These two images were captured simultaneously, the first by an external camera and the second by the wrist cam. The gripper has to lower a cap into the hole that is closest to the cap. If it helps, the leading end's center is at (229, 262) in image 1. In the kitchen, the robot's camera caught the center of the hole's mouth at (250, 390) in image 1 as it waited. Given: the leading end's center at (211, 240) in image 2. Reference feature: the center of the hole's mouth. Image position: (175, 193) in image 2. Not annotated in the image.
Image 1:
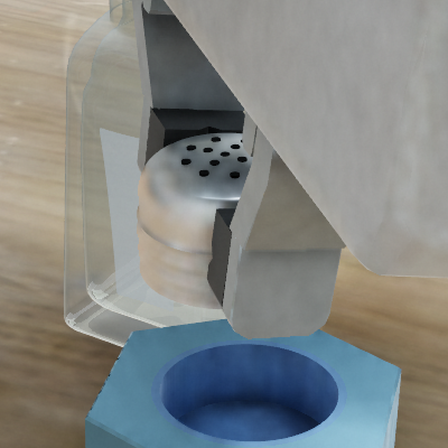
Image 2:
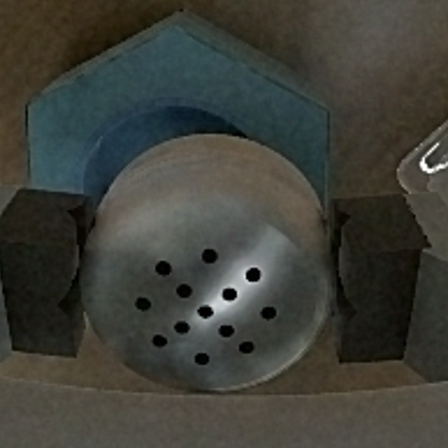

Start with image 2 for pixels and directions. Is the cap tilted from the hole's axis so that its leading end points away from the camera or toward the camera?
away
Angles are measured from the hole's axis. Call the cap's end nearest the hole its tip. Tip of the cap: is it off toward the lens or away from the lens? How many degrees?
Away from the lens, 3.7°
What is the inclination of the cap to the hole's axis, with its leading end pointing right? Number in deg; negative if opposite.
1.0
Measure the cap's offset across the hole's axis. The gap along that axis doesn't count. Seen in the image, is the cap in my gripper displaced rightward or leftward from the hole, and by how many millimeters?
Rightward, 6.5 mm
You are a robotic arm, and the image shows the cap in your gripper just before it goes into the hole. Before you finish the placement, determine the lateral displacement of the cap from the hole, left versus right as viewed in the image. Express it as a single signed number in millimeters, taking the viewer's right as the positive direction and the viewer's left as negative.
+6.5 mm
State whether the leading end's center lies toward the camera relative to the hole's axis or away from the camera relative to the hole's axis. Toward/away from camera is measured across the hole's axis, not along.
toward
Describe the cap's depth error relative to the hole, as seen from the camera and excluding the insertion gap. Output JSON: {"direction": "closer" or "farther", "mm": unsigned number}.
{"direction": "closer", "mm": 3.3}
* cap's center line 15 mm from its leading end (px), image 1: (226, 191)
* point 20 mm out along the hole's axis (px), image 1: (253, 300)
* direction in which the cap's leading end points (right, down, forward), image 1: [-0.07, 0.83, 0.55]
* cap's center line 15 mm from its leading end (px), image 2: (207, 284)
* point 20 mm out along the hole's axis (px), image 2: (166, 240)
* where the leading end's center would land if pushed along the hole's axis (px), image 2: (214, 181)
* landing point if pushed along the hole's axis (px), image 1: (226, 373)
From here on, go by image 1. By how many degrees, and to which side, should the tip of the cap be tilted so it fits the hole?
3.4° to the left
